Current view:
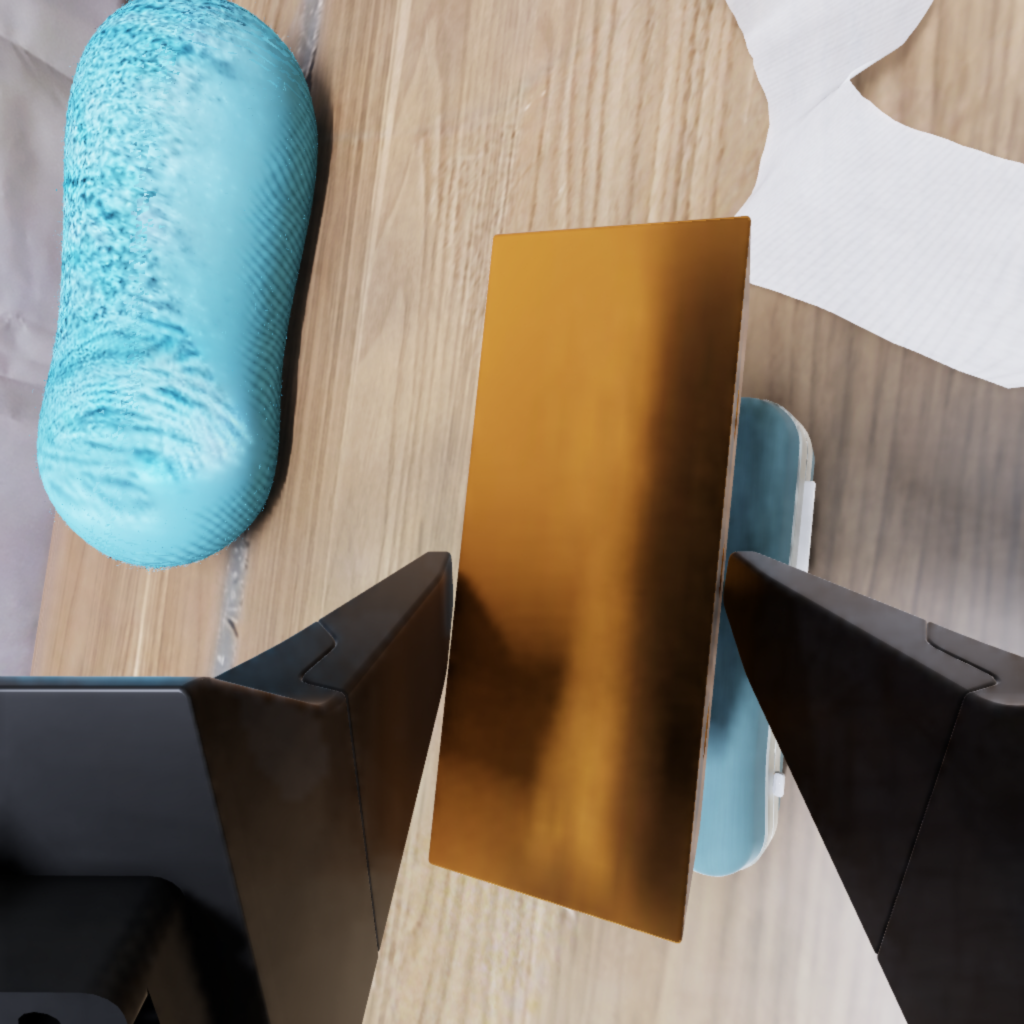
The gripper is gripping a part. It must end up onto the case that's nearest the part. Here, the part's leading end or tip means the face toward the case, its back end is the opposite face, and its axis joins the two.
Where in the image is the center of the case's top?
x=607, y=610
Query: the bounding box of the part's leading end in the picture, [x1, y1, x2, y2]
[511, 310, 749, 829]
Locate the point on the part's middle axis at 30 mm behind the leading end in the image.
x=592, y=559
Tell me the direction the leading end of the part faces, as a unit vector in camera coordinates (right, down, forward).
[0.35, 0.05, 0.94]
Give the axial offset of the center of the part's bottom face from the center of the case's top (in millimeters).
29 mm
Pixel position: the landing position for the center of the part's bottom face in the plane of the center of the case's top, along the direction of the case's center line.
x=674, y=561
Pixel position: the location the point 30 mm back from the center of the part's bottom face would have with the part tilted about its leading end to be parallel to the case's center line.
x=549, y=549
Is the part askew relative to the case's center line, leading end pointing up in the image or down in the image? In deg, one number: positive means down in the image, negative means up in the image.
-3
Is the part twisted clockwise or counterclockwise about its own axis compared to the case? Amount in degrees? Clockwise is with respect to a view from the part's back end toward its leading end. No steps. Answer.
0°
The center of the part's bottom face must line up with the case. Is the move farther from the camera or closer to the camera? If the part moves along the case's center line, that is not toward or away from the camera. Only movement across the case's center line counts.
Farther
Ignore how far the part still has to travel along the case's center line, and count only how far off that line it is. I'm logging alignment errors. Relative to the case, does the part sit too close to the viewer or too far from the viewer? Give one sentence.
It sits too close to the viewer.
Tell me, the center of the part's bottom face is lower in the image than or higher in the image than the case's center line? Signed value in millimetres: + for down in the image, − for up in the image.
-13
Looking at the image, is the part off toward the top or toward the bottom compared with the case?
It's off toward the top of the image.
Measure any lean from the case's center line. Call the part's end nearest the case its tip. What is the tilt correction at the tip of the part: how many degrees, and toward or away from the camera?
15° toward the camera
